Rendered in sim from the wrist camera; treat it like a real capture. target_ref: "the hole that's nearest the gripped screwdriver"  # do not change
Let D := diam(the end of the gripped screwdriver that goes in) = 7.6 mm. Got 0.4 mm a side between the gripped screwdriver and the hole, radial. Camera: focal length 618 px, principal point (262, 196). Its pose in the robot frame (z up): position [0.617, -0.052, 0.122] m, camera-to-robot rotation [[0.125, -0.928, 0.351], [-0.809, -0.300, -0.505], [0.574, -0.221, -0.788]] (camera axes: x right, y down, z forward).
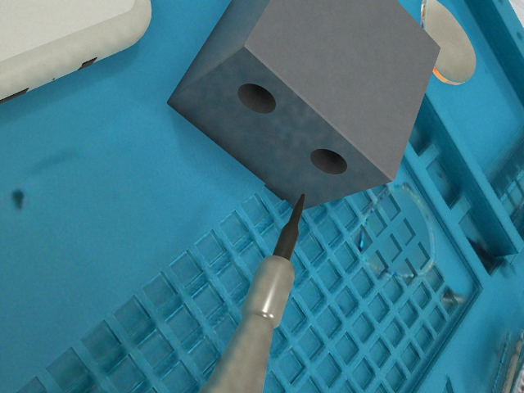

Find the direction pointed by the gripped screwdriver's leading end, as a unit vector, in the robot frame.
[0.95, -0.31, -0.11]
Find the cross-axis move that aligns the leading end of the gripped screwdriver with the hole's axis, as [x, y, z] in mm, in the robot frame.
[-0.3, -0.8, 2.9]
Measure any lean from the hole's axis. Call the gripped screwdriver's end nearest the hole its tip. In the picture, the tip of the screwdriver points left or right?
left
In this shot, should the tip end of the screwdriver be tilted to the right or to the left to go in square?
It should be tilted to the right.
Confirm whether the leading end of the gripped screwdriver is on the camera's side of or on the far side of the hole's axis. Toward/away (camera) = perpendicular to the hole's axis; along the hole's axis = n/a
far side
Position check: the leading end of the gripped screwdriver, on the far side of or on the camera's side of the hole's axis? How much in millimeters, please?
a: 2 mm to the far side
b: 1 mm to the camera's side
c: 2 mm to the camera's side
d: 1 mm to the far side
a
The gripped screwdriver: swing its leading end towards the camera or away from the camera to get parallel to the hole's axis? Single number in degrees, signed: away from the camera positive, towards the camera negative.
-5
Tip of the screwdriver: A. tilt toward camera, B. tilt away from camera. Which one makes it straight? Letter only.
A
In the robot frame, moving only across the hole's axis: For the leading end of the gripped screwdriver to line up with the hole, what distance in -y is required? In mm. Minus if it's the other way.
1
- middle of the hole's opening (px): (328, 161)
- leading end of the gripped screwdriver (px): (303, 194)
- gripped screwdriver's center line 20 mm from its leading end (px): (275, 272)
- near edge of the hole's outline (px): (333, 151)
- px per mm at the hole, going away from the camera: 2.7
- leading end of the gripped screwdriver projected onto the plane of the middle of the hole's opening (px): (317, 163)
